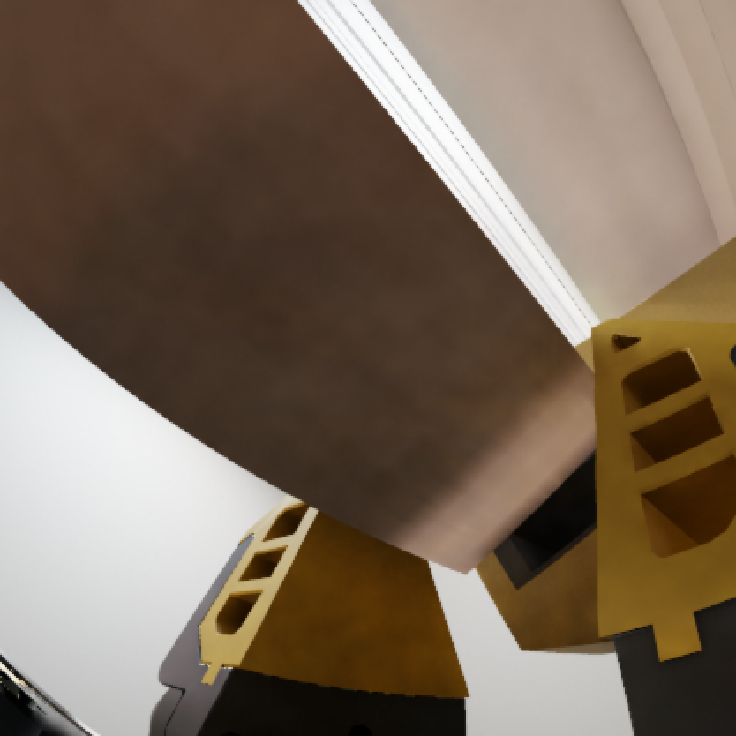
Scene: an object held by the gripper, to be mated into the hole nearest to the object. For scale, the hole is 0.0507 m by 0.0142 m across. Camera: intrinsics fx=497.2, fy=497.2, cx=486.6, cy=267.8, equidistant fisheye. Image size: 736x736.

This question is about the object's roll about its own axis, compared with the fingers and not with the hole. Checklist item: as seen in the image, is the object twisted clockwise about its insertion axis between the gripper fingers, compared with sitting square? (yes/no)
No
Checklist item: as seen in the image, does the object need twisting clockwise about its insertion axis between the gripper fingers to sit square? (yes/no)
Yes
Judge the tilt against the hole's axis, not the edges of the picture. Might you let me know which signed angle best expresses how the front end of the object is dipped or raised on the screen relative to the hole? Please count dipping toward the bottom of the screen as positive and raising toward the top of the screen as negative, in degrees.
+2°
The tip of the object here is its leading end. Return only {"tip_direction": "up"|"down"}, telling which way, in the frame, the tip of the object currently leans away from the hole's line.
{"tip_direction": "down"}
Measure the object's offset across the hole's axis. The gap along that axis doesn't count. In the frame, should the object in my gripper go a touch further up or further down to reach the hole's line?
up
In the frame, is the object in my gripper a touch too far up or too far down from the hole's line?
down
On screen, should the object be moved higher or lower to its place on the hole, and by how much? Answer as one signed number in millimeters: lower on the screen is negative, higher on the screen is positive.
+1.1 mm
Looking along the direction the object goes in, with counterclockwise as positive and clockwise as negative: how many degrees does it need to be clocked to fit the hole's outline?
-6°
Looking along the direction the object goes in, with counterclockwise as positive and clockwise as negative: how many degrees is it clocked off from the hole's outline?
6°
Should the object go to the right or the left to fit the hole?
It should go to the right.
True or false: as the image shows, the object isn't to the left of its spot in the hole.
False
